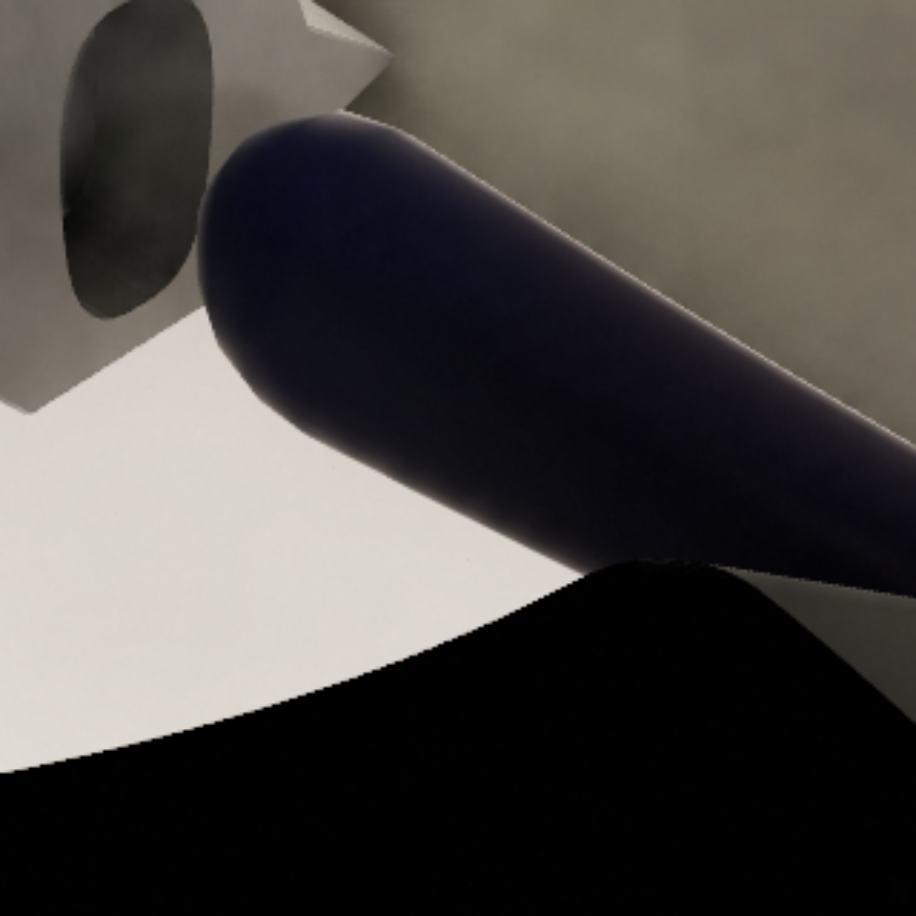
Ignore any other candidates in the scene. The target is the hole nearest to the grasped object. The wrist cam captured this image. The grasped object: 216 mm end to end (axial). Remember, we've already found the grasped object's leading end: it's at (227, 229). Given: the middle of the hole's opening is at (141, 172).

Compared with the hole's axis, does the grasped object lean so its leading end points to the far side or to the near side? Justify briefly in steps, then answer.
If it were straight, the grasped object would be seen about 63° from end-on
It's seen about 58° from end-on
Its rear end leans 63 - 58 = 5° to the near side, so its leading end points to the far side
So: far side

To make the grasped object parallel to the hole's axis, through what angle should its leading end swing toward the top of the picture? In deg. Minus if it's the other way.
4
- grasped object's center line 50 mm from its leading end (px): (833, 553)
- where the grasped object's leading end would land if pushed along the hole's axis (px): (142, 176)
